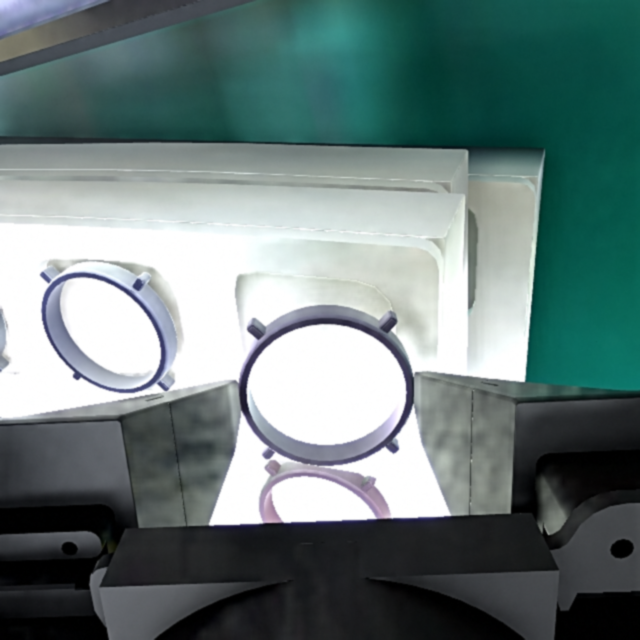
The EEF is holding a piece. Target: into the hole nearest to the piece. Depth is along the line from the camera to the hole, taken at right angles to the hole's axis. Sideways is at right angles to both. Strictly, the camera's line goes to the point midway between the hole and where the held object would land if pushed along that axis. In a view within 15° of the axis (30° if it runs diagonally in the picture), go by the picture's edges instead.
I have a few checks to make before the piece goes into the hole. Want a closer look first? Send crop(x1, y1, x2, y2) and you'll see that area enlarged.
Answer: crop(80, 110, 460, 490)
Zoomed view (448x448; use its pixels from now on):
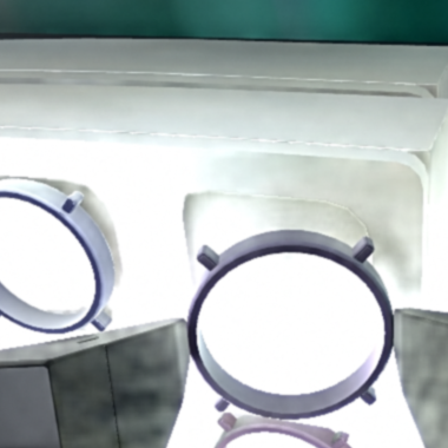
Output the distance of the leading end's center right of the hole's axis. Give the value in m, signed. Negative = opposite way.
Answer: 0.0070
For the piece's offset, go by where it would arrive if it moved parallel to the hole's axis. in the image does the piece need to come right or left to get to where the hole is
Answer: left
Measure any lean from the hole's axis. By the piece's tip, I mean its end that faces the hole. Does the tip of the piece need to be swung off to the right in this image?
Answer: Yes.
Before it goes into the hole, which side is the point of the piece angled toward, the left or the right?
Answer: It's angled toward the left.
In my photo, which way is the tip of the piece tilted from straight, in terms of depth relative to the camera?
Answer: Away from the camera
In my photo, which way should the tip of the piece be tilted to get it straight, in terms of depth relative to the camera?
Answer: Toward the camera
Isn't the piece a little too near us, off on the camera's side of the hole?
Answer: Yes
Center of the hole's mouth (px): (272, 290)
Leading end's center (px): (290, 319)
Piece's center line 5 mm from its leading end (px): (290, 331)
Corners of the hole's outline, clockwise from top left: (164, 185), (373, 203), (375, 387), (191, 359)
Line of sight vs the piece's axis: 31 deg
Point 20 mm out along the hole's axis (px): (245, 337)
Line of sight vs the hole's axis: 39 deg
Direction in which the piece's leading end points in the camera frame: [0.01, -0.43, 0.90]
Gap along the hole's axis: 0.0134 m
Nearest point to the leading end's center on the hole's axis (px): (254, 321)
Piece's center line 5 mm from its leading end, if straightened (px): (283, 332)
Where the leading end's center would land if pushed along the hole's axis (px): (306, 288)
